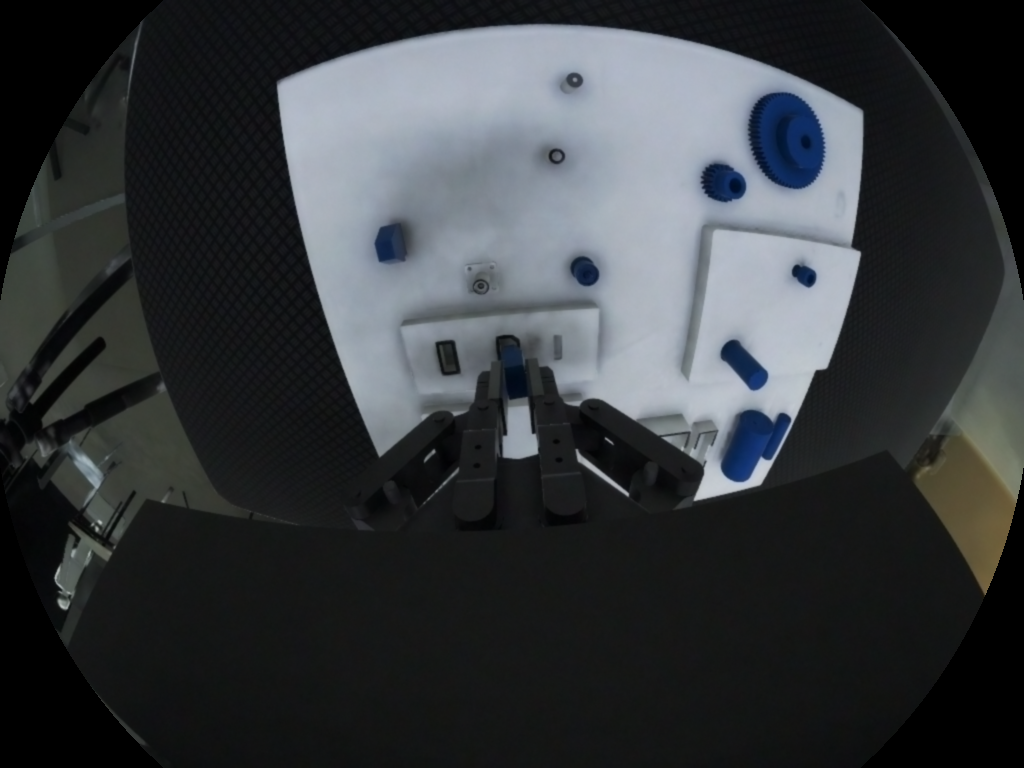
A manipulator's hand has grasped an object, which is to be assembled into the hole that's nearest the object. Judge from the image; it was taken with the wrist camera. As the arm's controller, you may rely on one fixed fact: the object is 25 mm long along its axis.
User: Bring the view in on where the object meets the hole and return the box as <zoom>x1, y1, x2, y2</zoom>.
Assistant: <zoom>460, 320, 560, 420</zoom>
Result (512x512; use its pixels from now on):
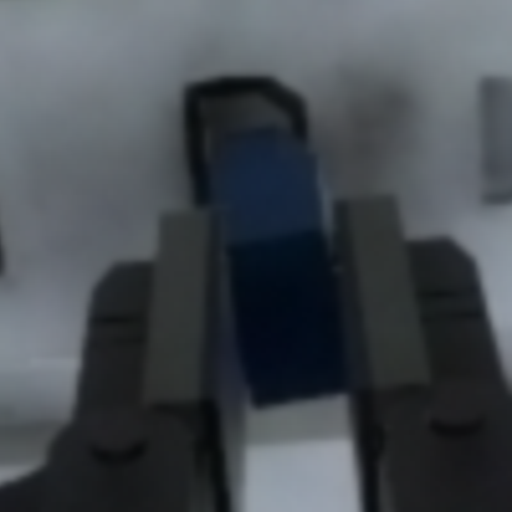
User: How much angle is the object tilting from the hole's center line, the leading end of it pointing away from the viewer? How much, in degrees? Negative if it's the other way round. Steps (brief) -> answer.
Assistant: Leading end at [279, 193]
20 mm back along its center line: [285, 293]
If it were straight, that would be at [287, 291]
The difference has a component of 2.2 px away from the viewer
At about 8.0 px/mm, that's 2.2 / 8.0 = 0.3 mm
Its rear end leans asin(0.3 / 20) = 1° that way, so its leading end points toward the viewer
=> -1
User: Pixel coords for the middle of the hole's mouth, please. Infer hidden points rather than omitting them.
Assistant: [251, 166]
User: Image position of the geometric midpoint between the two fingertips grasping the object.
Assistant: [287, 315]
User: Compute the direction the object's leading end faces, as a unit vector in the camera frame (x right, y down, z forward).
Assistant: [-0.03, -0.58, 0.81]
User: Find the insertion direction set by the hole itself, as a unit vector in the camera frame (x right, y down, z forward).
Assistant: [-0.04, -0.57, 0.82]
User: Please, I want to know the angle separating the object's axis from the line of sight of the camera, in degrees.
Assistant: 32
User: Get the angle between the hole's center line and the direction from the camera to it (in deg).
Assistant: 30
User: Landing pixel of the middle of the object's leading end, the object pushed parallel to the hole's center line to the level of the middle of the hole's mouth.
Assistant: [276, 166]
